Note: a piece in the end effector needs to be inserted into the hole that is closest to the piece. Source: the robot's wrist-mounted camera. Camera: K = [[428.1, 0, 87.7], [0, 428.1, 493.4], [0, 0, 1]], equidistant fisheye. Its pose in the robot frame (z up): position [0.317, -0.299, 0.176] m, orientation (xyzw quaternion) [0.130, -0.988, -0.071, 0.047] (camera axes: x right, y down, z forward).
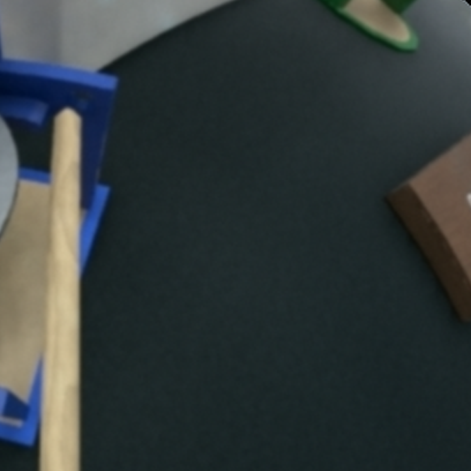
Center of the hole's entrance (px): (80, 102)
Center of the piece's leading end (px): (67, 112)
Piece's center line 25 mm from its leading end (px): (66, 154)
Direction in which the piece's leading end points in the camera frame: [0.00, -1.00, 0.09]
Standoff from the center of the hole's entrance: 14.8 mm
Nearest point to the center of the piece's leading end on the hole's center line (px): (68, 129)
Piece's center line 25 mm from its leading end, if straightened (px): (45, 165)
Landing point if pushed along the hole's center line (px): (80, 85)
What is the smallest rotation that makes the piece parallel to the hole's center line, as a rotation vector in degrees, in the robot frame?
[-15, 0, -14]
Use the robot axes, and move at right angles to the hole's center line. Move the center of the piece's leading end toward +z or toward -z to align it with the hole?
-z
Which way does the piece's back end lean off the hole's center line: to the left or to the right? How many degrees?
11° right
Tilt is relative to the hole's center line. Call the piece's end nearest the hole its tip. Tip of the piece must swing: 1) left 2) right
2
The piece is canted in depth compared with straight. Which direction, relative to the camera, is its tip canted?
Away from the camera
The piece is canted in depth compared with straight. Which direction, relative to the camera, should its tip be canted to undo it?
Toward the camera
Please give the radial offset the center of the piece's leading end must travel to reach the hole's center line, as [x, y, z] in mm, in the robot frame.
[-0.5, -0.1, -9.9]
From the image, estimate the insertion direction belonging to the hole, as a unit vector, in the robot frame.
[0.00, -1.00, 0.01]
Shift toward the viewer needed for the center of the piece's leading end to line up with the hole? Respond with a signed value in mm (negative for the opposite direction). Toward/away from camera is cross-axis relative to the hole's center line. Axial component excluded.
-9.6
